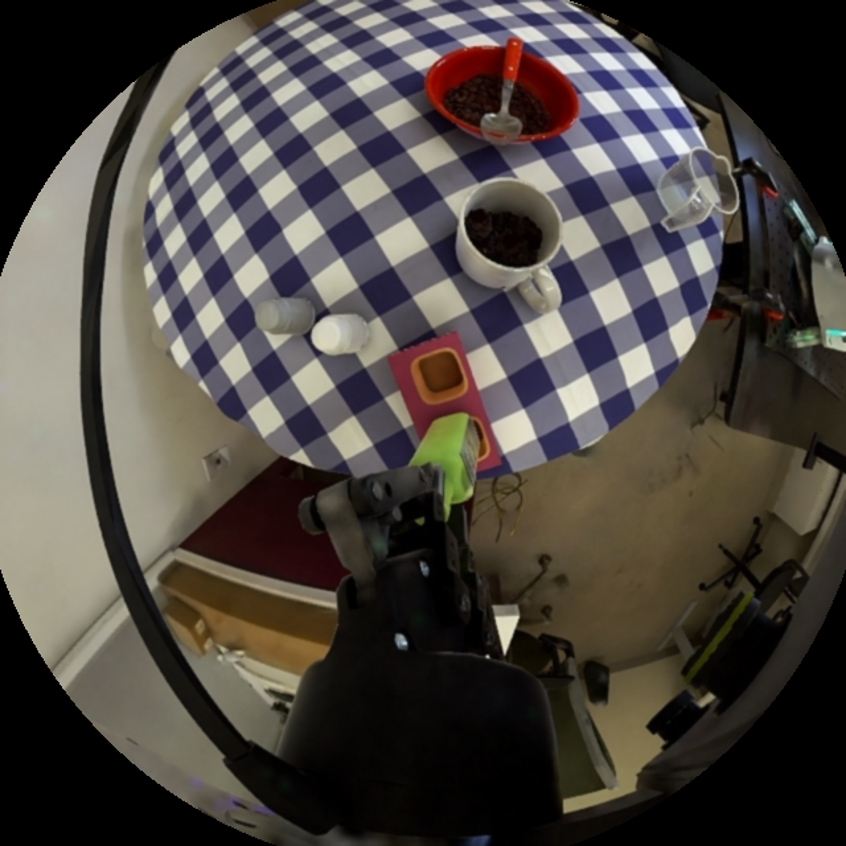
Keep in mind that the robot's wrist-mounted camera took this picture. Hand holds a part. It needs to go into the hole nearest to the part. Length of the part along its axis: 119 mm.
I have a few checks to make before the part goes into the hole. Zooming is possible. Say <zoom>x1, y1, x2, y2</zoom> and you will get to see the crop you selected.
<zoom>370, 360, 510, 500</zoom>
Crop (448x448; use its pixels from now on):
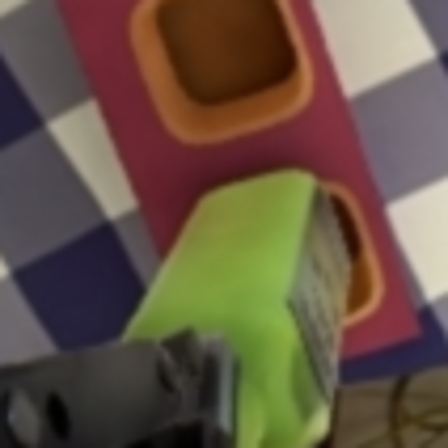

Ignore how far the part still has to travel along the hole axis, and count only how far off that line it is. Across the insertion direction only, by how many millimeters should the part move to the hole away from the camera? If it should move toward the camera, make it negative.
+12 mm

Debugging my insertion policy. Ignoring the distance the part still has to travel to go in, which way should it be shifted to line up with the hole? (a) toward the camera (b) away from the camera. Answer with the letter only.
b

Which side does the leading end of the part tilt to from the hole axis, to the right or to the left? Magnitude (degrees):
right, 8°

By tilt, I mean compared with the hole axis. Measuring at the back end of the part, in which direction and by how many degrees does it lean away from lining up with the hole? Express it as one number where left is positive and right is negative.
+8°

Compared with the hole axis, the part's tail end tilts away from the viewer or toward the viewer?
away

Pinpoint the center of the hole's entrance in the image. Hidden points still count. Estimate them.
(299, 265)

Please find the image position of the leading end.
(273, 240)

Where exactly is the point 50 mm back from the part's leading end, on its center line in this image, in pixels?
(245, 326)

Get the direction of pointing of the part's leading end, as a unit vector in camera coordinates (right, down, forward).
[0.23, -0.37, 0.90]

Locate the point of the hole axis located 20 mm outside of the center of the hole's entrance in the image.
(301, 291)

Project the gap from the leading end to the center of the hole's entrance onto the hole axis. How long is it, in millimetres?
Hard to tell from this far: probably 0 to 28 mm. A closer look would settle it.

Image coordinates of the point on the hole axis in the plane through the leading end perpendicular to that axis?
(300, 279)

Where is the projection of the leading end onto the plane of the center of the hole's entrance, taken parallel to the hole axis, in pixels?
(273, 227)
